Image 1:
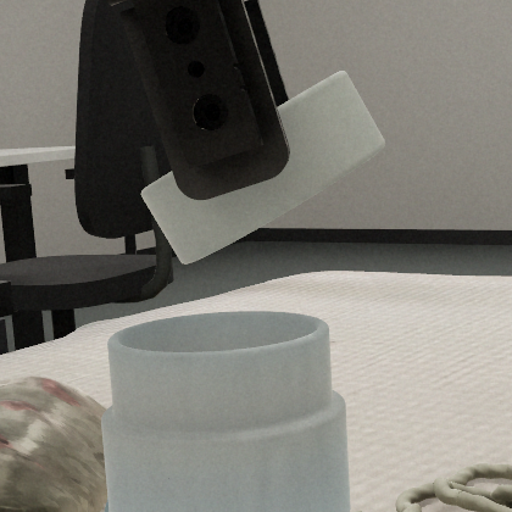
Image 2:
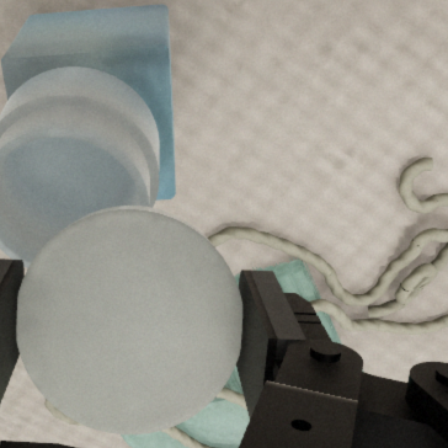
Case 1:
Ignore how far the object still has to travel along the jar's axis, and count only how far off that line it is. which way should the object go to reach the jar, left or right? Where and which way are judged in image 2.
left

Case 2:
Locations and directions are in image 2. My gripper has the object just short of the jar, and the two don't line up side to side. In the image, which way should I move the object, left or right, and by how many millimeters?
Left, 20.4 mm

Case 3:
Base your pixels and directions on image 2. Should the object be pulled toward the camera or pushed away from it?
pulled

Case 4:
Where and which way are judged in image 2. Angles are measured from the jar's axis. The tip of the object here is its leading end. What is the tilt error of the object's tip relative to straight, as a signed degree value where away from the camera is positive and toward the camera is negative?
+27°

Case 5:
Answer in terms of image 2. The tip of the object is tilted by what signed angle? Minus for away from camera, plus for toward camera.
-27°

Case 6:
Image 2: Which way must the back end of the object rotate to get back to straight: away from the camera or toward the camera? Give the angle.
Away from the camera, 27°

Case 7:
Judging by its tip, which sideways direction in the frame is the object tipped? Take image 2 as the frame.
Right

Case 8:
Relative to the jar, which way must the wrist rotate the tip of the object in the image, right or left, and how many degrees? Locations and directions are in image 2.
Left, 4 degrees
